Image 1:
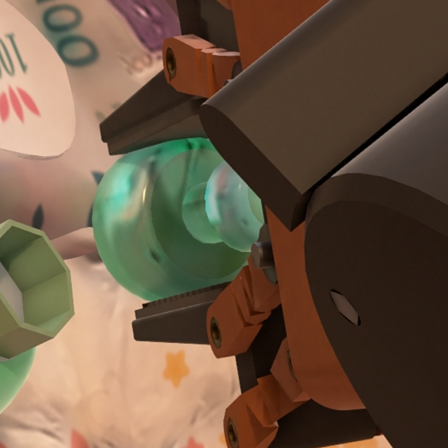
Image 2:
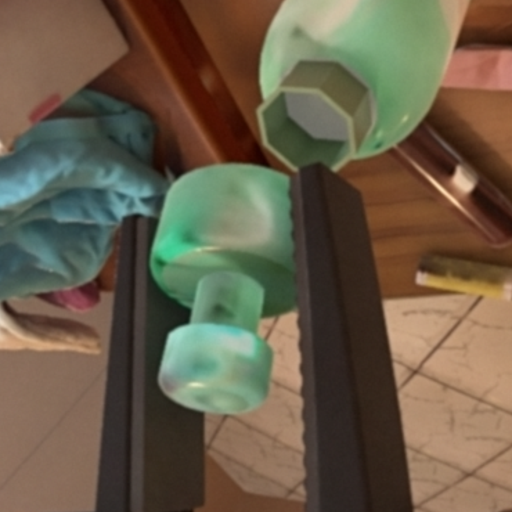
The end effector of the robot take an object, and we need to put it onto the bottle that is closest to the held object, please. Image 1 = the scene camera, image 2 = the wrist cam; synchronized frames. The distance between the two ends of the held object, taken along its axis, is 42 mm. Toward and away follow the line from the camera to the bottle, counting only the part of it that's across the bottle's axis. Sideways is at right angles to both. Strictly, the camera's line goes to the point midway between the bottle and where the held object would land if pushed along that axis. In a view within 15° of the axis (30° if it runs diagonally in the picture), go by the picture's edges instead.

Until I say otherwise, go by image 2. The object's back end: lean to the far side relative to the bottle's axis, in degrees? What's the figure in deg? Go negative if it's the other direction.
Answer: 1
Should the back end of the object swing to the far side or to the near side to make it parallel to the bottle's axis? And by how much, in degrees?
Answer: near side, 1°
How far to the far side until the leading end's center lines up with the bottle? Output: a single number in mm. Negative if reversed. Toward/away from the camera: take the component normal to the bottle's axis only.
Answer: 2
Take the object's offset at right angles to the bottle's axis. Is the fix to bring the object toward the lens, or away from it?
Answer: Away from the lens, 2 mm.
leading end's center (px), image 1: (156, 225)
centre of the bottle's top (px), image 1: (32, 278)
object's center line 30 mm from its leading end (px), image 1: (239, 205)
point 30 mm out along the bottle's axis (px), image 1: (131, 229)
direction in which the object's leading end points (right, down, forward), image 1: [-0.54, 0.14, 0.83]
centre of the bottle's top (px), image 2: (305, 132)
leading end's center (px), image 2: (244, 213)
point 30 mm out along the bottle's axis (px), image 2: (254, 205)
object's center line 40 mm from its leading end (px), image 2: (212, 389)
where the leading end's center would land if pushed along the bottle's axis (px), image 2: (306, 125)
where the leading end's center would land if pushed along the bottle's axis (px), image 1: (39, 282)
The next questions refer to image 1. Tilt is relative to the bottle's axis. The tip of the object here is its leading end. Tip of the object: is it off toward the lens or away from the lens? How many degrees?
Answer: Away from the lens, 20°
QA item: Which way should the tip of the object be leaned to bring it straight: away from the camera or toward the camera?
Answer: The tip should be leaned 20° toward the camera.
